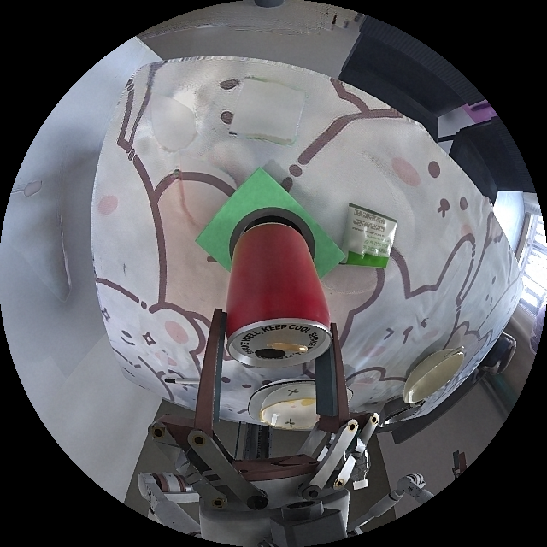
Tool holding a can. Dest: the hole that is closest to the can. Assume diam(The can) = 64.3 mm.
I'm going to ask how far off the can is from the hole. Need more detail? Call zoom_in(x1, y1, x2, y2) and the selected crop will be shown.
zoom_in(170, 190, 400, 420)
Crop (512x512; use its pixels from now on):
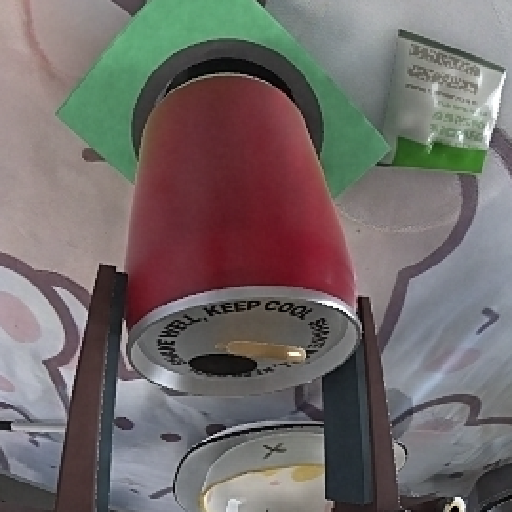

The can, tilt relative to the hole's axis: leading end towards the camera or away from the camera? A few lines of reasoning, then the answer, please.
Leading end at (224,143)
50 mm back along its center line: (234,241)
If it were straight, that would be at (218,198)
The difference has a component of 46.3 px away from the camera
At about 3.0 px/mm, that's 46.3 / 3.0 = 15.4 mm
Its back end leans asin(15.4 / 50) = 18° that way, so its leading end points towards the camera
Final answer: Towards

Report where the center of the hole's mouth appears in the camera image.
(226,136)

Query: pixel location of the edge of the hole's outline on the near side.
(235,58)

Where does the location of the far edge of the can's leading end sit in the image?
(215,200)

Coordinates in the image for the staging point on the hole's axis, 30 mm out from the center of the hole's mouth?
(224,160)

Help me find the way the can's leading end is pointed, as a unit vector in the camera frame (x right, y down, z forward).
[-0.07, -0.67, 0.74]

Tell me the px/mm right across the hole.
2.4

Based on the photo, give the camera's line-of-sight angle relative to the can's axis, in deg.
37°

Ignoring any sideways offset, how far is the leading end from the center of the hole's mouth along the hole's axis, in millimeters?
Hard to tell at this size: about 4 to 23 mm. A closer look would settle it.

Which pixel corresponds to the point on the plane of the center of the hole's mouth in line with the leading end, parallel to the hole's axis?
(225,135)

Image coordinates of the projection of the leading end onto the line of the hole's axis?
(226,144)
